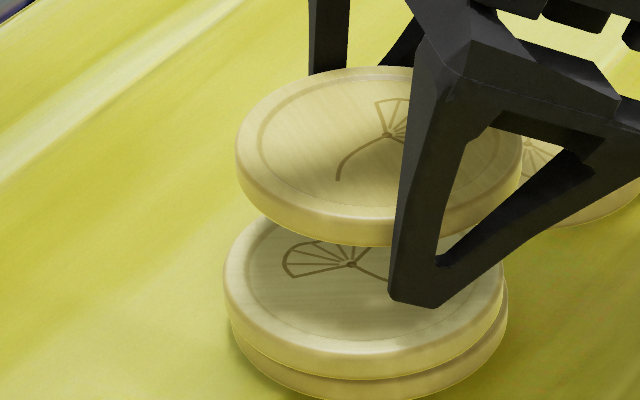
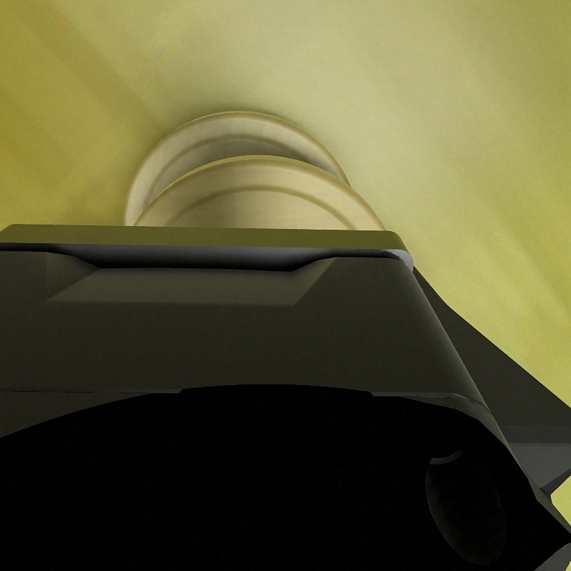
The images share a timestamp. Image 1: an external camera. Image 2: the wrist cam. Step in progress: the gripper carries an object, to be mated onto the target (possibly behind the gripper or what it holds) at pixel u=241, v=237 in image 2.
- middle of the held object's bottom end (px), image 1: (378, 166)
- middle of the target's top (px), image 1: (362, 265)
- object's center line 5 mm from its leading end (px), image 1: (378, 150)
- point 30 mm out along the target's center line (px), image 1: (360, 175)
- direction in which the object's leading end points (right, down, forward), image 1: [0.02, 0.82, 0.57]
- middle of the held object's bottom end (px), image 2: (261, 291)
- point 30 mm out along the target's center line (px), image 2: (232, 272)
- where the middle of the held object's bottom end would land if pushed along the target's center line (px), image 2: (264, 258)
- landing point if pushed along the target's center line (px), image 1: (379, 245)

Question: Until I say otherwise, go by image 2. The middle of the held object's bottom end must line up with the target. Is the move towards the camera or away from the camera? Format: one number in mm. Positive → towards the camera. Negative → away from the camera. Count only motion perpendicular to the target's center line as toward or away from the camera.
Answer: +5.8

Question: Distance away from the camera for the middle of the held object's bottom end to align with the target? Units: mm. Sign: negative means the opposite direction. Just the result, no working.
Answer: -5.8

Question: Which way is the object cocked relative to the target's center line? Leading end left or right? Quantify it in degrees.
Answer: left, 0.7 degrees

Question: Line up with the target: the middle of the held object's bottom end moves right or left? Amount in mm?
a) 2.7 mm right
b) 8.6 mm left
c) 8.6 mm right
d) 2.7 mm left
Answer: b

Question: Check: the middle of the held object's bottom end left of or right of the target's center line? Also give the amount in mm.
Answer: right, 8.6 mm

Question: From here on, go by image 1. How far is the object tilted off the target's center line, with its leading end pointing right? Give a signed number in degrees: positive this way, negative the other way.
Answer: -0.1
